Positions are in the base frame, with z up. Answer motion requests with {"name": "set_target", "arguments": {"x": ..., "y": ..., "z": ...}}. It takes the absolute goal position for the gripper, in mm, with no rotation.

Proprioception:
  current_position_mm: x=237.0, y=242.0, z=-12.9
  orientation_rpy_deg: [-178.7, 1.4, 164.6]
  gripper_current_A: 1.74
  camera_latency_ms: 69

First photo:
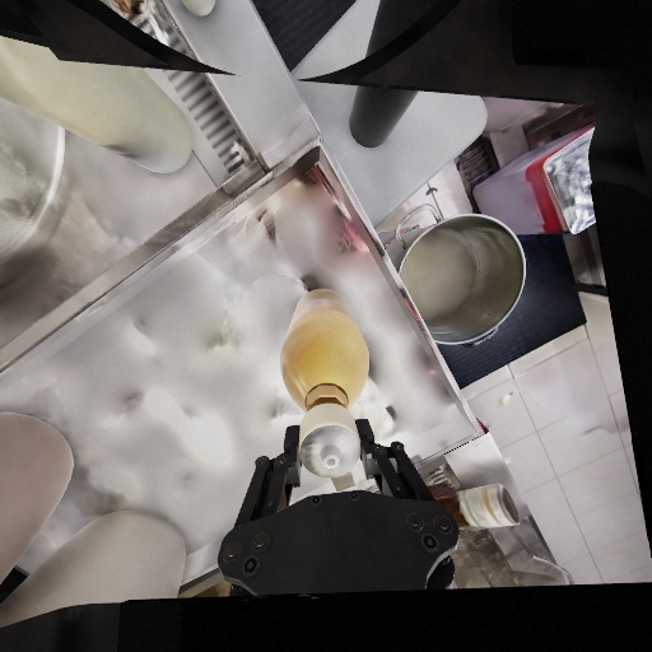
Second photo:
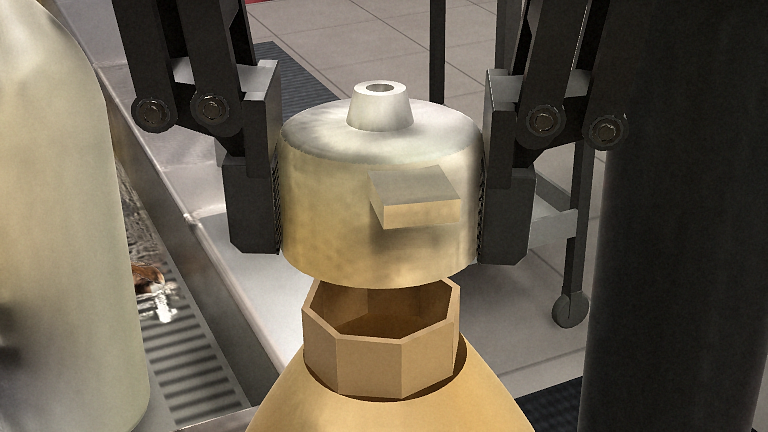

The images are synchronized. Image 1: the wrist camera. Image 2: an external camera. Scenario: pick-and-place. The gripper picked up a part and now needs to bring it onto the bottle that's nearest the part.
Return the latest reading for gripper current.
1.74 A

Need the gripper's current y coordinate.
242.0 mm

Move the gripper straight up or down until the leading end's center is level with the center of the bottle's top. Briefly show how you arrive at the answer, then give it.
Now at x=237.0, y=242.0, z=-12.9
Move by x=0.0, y=0.0, z=-12.5
x: 237.0 + 0.0 = 237.0
y: 242.0 + 0.0 = 242.0
z: -12.9 - 12.5 = -25.4
So: {"name": "set_target", "arguments": {"x": 237.0, "y": 242.0, "z": -25.4}}
